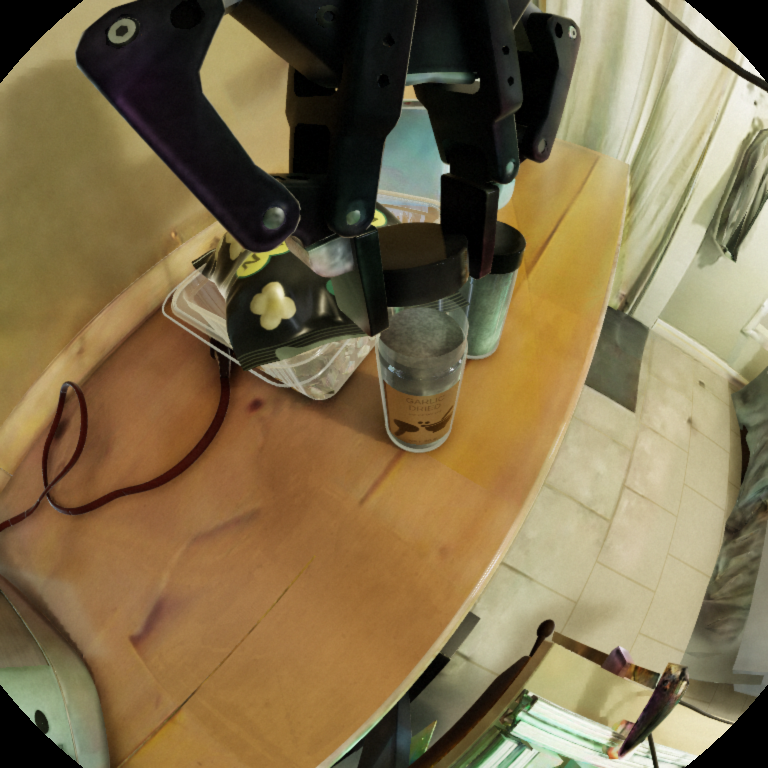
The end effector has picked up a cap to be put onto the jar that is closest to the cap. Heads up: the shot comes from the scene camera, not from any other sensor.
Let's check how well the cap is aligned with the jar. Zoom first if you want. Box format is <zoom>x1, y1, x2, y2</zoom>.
<zoom>280, 220, 480, 420</zoom>
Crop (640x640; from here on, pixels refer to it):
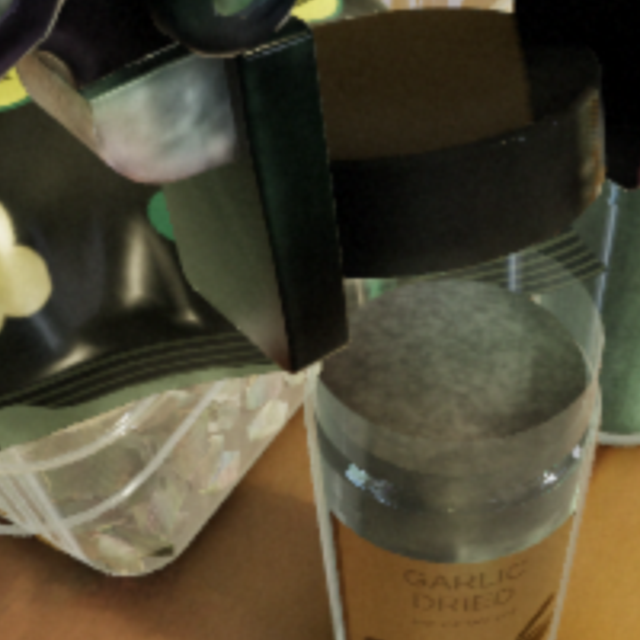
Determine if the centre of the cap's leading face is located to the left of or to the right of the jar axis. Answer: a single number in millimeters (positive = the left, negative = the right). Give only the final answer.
5.5
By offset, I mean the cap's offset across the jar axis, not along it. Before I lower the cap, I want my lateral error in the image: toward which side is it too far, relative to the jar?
The left.
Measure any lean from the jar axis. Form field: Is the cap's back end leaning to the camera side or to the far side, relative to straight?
The back end leans 9° to the far side.
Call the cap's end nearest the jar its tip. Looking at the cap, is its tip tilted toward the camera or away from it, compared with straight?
toward
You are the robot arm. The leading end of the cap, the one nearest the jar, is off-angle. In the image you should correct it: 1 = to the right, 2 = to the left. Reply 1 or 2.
2
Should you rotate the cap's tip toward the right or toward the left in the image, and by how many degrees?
Toward the left, 6°
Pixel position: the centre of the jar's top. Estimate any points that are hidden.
(453, 369)
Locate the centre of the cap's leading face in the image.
(409, 174)
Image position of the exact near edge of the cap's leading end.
(401, 279)
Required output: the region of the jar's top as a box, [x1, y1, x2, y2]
[322, 279, 584, 474]
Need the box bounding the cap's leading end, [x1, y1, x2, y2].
[218, 96, 604, 280]
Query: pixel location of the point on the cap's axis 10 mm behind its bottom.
(398, 95)
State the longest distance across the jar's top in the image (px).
264
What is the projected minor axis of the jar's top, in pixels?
195
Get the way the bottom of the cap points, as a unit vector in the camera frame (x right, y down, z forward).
[0.16, 0.69, 0.71]
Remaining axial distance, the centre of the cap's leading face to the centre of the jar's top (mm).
33.4 mm
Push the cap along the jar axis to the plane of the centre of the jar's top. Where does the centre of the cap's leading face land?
(413, 371)
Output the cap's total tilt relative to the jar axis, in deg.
11
